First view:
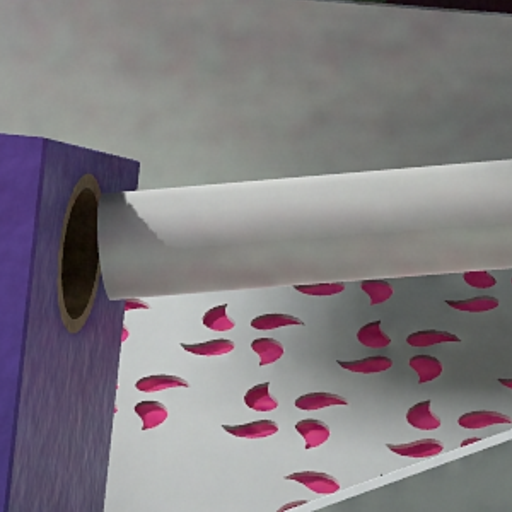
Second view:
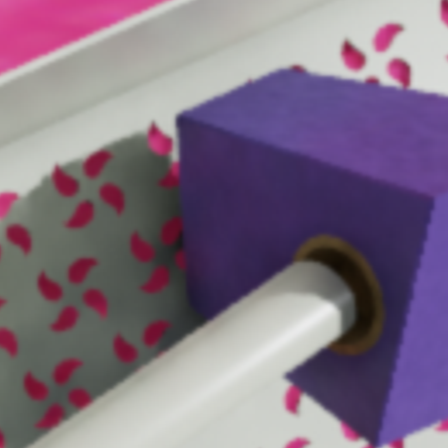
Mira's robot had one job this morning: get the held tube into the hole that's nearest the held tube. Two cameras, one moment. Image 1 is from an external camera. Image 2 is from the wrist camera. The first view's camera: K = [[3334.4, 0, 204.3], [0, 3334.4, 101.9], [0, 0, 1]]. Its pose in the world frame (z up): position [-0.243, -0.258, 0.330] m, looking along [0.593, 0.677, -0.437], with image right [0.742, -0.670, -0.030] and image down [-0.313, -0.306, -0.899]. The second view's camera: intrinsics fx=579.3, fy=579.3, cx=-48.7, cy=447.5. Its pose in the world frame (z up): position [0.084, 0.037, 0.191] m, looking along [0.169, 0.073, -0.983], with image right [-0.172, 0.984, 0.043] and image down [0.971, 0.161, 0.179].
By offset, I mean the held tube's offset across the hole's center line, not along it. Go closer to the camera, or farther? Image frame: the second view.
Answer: Farther.
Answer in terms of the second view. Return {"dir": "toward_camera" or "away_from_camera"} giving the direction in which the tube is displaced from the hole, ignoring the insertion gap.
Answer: {"dir": "toward_camera"}
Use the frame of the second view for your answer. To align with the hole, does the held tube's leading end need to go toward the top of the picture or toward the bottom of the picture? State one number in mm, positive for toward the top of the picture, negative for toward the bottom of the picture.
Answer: -1.0
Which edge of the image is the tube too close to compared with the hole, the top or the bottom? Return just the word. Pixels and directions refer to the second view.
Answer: top
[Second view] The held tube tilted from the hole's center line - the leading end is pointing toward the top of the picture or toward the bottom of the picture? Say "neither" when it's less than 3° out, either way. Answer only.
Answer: Up
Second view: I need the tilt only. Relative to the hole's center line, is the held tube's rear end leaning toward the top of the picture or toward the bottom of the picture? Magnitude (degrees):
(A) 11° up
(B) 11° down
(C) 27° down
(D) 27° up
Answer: B
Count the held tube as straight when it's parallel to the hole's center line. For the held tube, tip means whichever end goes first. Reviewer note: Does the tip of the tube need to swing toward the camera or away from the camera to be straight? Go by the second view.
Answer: The tip needs to swing 4° toward the camera.
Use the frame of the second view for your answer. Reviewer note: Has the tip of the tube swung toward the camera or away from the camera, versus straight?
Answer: The tip has swung 4° away from the camera.
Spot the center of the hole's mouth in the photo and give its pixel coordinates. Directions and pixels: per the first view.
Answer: [81, 253]
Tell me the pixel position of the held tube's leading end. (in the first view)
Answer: [106, 246]
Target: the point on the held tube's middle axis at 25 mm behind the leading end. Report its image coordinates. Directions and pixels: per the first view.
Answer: [258, 234]
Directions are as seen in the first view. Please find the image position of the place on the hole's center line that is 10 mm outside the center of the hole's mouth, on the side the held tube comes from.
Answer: [139, 259]
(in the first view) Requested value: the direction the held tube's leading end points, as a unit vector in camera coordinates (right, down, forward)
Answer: [-0.99, 0.09, 0.13]
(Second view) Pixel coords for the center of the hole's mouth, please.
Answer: [333, 297]
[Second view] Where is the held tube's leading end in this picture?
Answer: [317, 298]
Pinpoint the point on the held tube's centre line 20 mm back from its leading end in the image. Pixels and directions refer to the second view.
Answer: [239, 352]
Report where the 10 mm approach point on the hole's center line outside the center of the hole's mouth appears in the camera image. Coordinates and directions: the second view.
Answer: [288, 316]
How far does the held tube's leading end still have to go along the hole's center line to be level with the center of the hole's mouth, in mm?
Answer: 5.0 mm
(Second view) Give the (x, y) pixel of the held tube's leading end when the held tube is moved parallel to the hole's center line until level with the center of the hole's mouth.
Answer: [339, 288]
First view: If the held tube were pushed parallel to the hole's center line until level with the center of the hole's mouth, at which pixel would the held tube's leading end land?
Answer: [77, 243]
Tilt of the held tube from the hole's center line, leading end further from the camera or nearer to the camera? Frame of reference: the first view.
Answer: Nearer
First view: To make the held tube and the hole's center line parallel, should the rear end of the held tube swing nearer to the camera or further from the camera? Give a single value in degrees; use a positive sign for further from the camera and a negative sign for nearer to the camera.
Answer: -6
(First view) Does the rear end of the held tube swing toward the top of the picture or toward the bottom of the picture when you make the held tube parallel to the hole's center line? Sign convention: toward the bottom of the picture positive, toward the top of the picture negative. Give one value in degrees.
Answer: 10
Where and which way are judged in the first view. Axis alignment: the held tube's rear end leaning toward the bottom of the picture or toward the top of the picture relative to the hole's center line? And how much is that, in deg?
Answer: 10° up
